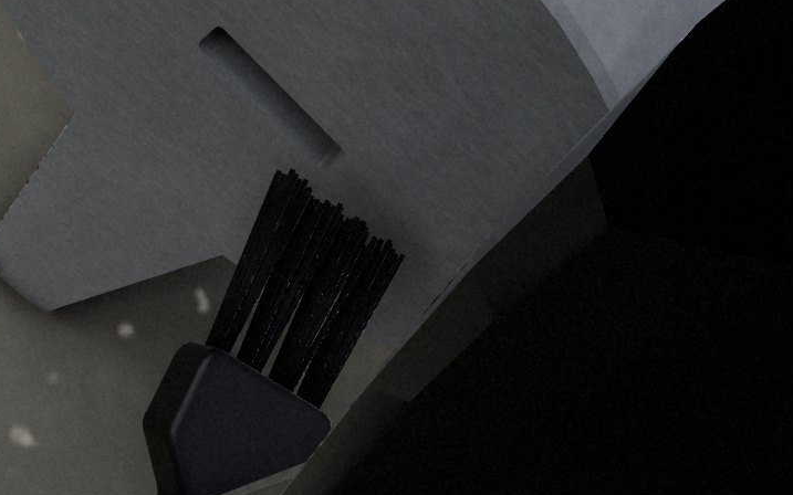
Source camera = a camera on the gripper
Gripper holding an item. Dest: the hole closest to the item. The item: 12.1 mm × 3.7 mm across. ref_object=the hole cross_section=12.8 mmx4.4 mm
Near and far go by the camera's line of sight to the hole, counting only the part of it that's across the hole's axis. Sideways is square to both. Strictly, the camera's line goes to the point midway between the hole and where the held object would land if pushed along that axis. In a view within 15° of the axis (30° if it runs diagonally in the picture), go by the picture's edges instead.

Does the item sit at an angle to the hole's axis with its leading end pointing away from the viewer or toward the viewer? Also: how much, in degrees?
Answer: 11 deg toward
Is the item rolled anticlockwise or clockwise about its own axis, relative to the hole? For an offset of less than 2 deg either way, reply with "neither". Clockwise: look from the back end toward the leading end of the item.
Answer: Clockwise
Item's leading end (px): (345, 206)
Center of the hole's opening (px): (272, 99)
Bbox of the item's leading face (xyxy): [280, 161, 408, 249]
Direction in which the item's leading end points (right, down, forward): [0.42, -0.87, 0.25]
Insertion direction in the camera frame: [0.57, -0.69, 0.44]
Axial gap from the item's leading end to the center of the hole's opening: 4.3 mm
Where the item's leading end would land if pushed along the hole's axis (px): (379, 163)
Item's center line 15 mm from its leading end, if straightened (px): (210, 373)
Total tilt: 17 deg
